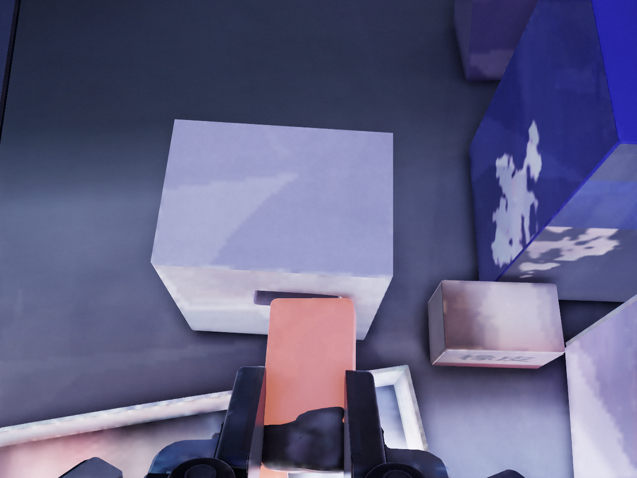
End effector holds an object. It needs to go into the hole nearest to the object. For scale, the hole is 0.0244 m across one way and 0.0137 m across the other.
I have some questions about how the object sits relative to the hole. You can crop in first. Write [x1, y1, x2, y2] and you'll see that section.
[200, 200, 460, 460]
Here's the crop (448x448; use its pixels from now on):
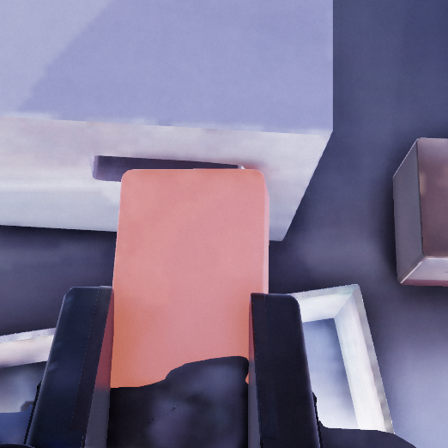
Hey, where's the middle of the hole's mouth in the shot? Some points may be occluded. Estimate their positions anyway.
(166, 172)
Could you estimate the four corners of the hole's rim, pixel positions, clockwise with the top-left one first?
(87, 154), (246, 164), (239, 189), (93, 180)
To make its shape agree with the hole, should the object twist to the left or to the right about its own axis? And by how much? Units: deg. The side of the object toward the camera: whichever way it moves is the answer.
10.5 degrees right
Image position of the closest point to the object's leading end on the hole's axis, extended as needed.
(166, 178)
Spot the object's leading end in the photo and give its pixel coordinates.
(196, 178)
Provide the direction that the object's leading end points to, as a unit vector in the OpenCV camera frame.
[0.04, -0.89, 0.45]
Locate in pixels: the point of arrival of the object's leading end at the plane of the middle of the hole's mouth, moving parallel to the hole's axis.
(197, 172)
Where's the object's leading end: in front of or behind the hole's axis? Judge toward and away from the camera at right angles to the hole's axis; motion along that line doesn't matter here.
In front
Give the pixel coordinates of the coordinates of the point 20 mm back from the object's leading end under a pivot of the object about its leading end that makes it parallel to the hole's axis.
(189, 305)
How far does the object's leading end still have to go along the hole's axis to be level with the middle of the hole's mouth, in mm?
1 mm
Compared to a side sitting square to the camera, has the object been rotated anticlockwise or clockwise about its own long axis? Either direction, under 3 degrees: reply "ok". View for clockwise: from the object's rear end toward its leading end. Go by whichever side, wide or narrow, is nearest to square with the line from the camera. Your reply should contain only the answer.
Anticlockwise
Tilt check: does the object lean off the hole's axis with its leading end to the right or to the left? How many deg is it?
0.2 degrees left
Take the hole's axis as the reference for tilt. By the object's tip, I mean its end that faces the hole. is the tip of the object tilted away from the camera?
yes
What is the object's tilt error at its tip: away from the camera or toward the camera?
The tip is off by 3.5° away from the camera.
